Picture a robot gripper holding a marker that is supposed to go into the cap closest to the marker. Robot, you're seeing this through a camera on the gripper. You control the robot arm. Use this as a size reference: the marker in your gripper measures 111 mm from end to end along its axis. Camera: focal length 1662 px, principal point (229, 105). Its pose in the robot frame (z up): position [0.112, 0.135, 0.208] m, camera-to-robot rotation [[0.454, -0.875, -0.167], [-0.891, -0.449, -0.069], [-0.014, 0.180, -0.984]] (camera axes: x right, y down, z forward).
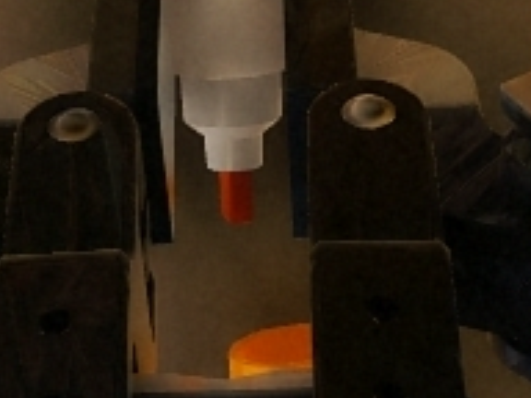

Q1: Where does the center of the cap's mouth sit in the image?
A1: (290, 344)

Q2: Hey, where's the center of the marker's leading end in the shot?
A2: (237, 220)

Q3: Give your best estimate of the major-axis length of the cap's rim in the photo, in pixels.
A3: 102

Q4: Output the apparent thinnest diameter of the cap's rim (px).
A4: 33

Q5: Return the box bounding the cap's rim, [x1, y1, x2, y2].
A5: [240, 327, 341, 362]

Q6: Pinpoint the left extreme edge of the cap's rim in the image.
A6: (239, 350)

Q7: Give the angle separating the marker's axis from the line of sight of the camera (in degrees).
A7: 76

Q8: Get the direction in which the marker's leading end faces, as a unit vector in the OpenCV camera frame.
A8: [0.05, 0.98, 0.18]

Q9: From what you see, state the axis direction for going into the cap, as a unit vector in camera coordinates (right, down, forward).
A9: [0.13, 0.98, 0.18]

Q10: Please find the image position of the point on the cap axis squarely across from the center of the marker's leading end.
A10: (274, 219)

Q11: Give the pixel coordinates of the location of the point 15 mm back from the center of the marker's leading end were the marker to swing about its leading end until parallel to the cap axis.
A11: (221, 102)

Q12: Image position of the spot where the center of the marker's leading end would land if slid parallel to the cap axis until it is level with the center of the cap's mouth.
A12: (254, 343)

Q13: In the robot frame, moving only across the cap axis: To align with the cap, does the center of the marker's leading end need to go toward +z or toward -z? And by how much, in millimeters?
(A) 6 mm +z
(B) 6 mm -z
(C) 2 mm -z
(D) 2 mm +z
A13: D

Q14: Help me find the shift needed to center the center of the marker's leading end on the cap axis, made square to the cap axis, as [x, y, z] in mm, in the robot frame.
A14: [2.6, -3.8, 1.9]

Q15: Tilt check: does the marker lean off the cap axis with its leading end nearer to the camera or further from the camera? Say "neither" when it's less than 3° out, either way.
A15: neither

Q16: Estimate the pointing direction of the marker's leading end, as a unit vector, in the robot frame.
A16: [-0.87, -0.50, 0.00]

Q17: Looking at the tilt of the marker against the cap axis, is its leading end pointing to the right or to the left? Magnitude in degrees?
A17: 5° left

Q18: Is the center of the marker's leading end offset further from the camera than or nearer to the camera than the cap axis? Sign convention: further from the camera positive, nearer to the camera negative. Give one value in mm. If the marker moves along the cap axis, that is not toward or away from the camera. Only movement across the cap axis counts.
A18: 2

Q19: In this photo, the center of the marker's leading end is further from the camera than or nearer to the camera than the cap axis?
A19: further

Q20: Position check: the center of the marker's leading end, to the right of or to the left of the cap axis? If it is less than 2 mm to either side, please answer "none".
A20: left

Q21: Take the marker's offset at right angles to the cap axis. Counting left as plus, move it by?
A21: -5 mm
